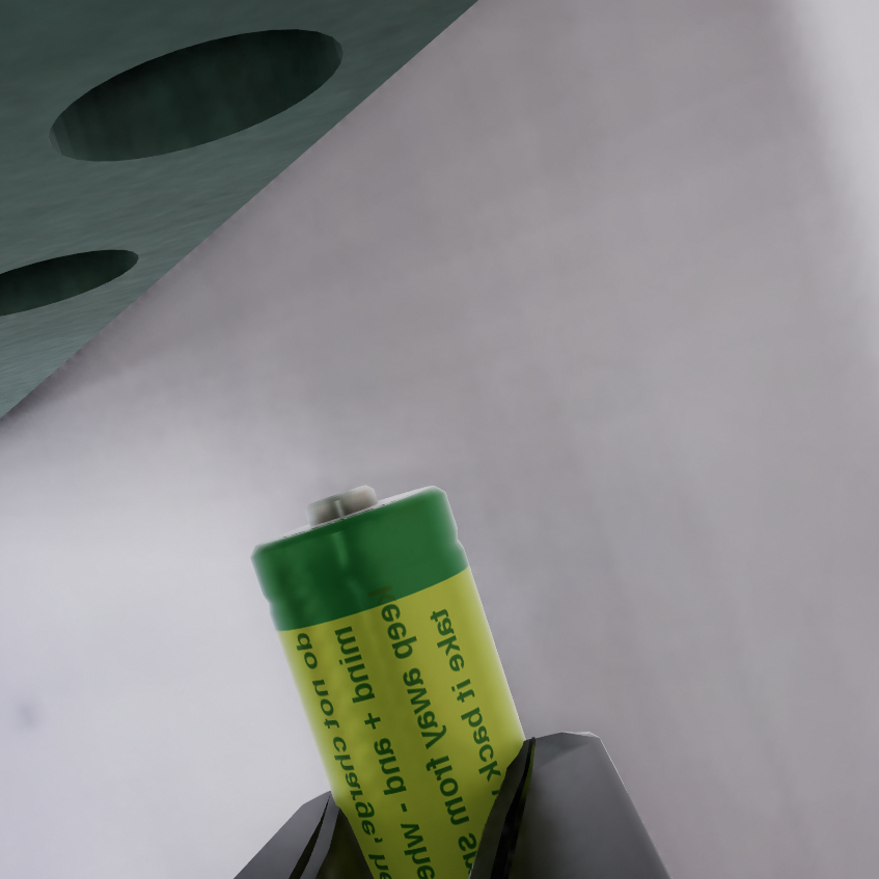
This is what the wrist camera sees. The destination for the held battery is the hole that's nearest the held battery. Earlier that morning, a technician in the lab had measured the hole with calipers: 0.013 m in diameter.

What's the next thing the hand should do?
Move the held battery 6.7 mm nearer to the camera. Then guide it straight in.
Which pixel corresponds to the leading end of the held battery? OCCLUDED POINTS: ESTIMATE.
(337, 494)
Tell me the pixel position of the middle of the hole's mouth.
(197, 100)
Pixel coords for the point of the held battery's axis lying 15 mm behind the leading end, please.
(431, 773)
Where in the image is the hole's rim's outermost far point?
(211, 141)
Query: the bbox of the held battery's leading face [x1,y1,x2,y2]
[240, 462, 434, 527]
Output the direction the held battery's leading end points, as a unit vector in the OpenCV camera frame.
[-0.32, -0.94, -0.13]
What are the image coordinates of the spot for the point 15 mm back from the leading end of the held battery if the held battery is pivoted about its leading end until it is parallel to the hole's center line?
(428, 774)
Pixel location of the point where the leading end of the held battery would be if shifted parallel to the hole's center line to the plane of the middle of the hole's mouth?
(222, 139)
